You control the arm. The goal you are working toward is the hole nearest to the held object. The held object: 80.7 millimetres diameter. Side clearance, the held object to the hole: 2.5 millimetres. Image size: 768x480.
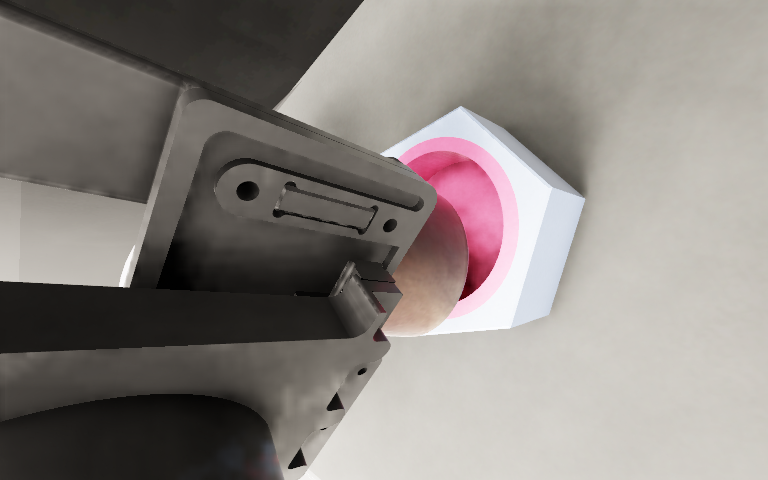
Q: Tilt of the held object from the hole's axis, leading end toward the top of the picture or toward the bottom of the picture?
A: down
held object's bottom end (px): [409, 261]
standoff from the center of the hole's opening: 9.1 mm

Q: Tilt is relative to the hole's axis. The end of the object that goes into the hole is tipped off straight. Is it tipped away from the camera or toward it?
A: toward

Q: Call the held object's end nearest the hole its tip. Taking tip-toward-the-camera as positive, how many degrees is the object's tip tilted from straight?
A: 6 degrees
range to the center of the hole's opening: 20.2 cm
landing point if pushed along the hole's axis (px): [419, 261]
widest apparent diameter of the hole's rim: 155 px
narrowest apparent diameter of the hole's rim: 125 px
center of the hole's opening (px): [431, 228]
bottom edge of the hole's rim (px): [430, 304]
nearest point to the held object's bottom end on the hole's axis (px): [420, 227]
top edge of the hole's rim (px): [432, 151]
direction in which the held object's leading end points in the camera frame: [0.76, 0.16, 0.63]

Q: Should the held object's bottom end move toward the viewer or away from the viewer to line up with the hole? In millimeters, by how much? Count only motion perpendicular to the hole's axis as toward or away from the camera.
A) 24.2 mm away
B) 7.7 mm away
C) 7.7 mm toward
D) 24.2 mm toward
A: C
